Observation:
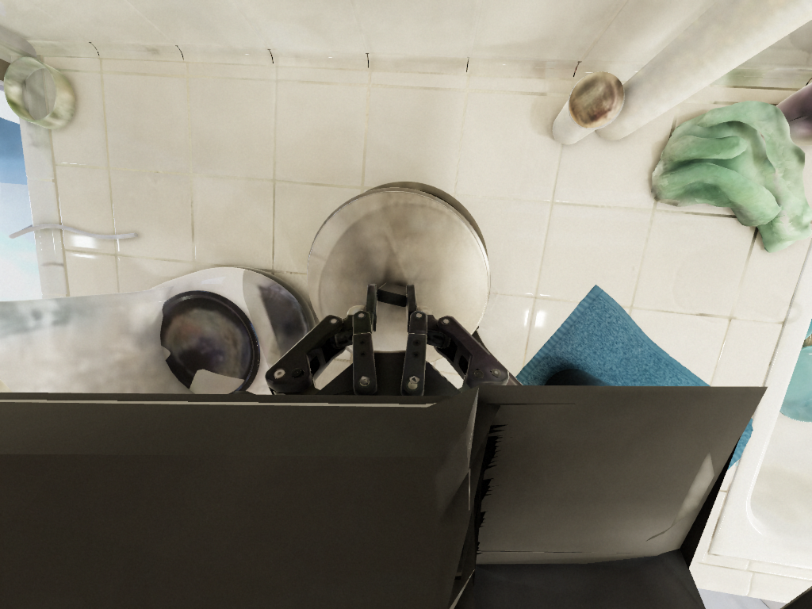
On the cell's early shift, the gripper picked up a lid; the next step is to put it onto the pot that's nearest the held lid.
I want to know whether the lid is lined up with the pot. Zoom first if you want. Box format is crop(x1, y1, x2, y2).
crop(250, 130, 640, 520)
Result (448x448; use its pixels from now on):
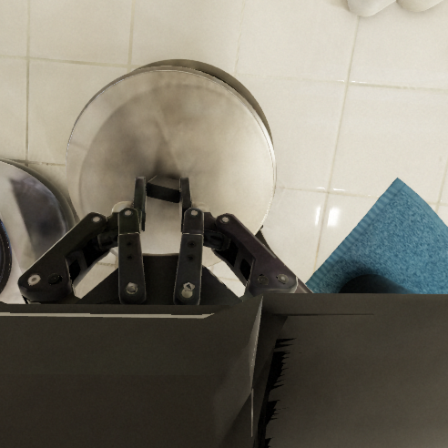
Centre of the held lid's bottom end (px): (168, 180)
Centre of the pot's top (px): (175, 162)
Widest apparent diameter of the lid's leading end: 213 px
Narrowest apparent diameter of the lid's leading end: 201 px
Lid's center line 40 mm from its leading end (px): (162, 194)
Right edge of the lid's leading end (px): (276, 180)
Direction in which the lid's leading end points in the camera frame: [0.07, -0.32, 0.95]
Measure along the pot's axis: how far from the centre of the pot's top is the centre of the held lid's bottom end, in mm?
Hard to tell from nearly end-on: about 0 to 22 mm. A look from the side would settle it.
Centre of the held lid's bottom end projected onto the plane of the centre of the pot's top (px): (171, 178)
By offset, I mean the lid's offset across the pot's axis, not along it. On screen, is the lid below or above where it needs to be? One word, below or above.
below
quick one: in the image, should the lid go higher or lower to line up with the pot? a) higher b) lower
a
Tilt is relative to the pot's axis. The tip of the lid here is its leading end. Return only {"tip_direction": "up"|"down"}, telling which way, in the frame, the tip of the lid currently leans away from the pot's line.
{"tip_direction": "up"}
